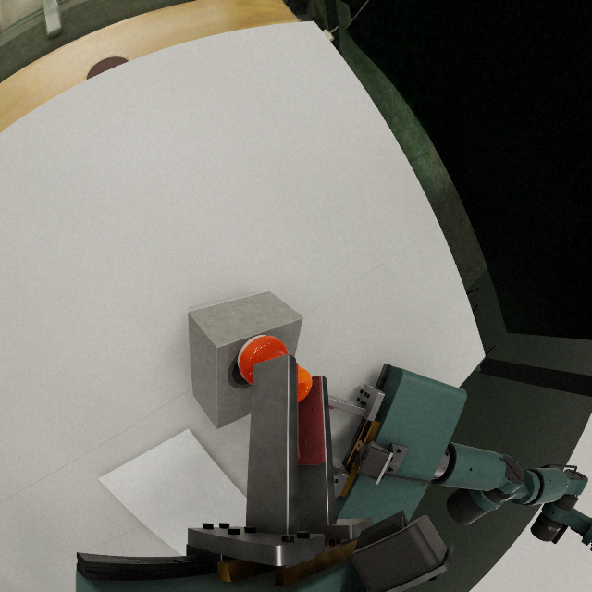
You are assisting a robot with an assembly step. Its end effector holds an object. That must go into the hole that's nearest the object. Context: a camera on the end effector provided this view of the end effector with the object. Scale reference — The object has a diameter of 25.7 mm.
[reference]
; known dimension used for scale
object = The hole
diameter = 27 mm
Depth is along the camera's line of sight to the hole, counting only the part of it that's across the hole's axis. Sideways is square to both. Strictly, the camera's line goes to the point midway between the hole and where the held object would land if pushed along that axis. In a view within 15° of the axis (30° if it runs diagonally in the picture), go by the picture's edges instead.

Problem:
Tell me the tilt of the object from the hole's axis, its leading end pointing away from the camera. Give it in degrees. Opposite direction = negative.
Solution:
11
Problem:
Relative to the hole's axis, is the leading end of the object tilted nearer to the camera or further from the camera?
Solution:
further
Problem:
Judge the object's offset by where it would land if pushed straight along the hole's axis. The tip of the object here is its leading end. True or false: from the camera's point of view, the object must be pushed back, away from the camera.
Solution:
True
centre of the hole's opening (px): (253, 365)
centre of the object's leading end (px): (255, 353)
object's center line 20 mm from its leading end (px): (278, 373)
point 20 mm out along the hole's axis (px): (276, 388)
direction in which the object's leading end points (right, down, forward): [-0.62, -0.31, 0.72]
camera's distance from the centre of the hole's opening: 16.5 cm
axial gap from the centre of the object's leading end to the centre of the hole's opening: 3.6 mm
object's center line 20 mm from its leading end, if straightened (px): (280, 378)
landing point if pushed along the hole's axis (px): (251, 349)
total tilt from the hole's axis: 11 degrees
